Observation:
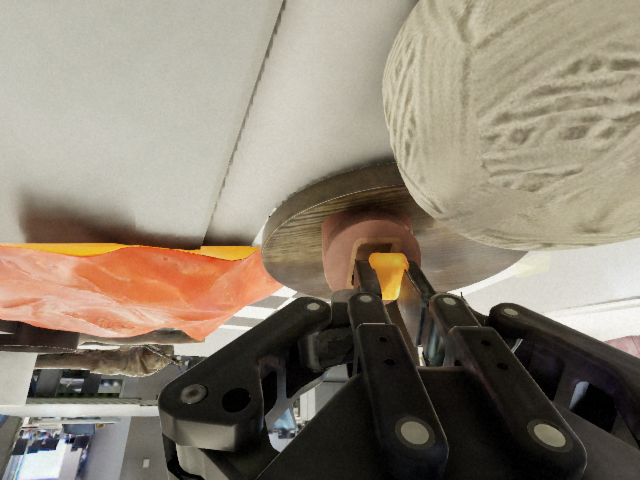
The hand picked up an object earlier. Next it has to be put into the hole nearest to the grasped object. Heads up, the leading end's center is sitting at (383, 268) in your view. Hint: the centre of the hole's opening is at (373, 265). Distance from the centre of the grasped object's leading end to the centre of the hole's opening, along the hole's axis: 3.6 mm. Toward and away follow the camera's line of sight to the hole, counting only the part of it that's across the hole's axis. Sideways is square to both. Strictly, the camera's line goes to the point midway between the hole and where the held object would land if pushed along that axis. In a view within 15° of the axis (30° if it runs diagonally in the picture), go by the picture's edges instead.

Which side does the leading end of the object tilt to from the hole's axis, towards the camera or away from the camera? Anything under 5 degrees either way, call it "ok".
towards
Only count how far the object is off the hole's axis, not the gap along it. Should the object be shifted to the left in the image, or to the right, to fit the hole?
It should be shifted to the left.
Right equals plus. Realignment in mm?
-3.6 mm
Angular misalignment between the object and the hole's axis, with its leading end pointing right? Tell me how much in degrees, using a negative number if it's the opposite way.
8.6
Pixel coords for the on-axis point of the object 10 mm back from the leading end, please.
(385, 282)
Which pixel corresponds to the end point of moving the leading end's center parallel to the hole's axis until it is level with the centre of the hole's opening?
(381, 265)
